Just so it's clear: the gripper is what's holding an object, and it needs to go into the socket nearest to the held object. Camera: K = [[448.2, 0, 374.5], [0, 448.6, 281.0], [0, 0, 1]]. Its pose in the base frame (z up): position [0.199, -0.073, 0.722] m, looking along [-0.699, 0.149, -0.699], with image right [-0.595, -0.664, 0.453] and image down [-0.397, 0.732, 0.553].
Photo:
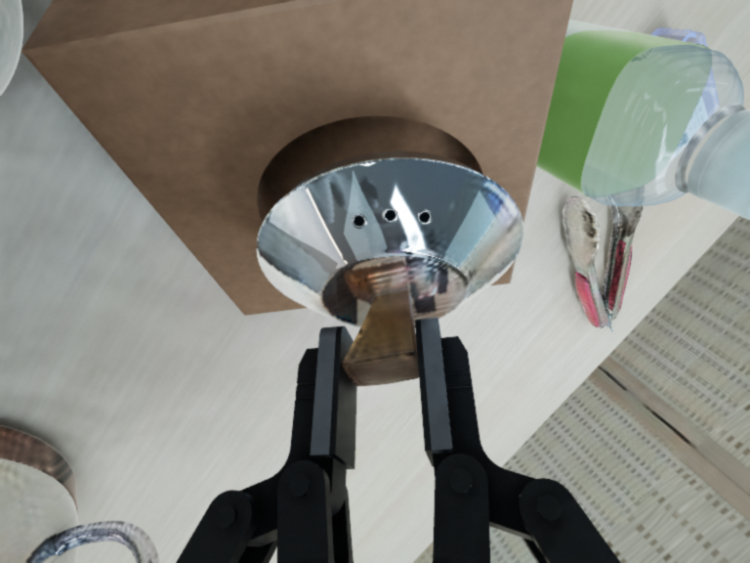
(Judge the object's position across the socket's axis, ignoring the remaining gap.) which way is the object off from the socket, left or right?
right

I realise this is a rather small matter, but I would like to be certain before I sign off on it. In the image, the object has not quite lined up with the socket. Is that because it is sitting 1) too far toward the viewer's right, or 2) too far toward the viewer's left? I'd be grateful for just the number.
1

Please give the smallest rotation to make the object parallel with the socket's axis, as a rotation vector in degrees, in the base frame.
[0, 0, 0]

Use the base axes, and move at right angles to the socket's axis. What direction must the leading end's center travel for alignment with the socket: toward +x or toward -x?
-x

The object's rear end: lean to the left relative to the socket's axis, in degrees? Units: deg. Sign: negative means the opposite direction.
0

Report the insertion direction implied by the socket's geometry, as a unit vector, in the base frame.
[0.00, -0.50, -0.86]

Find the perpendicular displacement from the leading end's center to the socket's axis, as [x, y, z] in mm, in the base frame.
[-8.1, 9.4, -5.5]

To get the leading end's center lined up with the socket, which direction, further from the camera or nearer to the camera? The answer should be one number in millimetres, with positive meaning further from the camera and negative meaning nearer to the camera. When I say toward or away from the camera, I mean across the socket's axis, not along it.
12.7

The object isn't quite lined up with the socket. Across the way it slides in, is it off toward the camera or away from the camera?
toward

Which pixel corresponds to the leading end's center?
(388, 239)

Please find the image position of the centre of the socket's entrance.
(372, 210)

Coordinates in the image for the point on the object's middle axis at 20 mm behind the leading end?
(393, 293)

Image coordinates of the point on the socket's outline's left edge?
(261, 219)

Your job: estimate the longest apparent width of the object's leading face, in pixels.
232

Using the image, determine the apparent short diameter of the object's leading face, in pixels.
144

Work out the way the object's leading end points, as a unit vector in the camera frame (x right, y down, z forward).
[-0.06, -0.84, 0.53]

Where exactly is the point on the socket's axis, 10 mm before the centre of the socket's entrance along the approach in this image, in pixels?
(373, 231)

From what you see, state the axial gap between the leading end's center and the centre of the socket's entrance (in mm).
23.4

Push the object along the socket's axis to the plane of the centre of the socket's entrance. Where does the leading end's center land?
(383, 184)

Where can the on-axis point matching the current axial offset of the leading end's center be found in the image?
(375, 263)

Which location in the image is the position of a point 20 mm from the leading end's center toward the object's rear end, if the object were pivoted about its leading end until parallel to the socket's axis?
(393, 294)
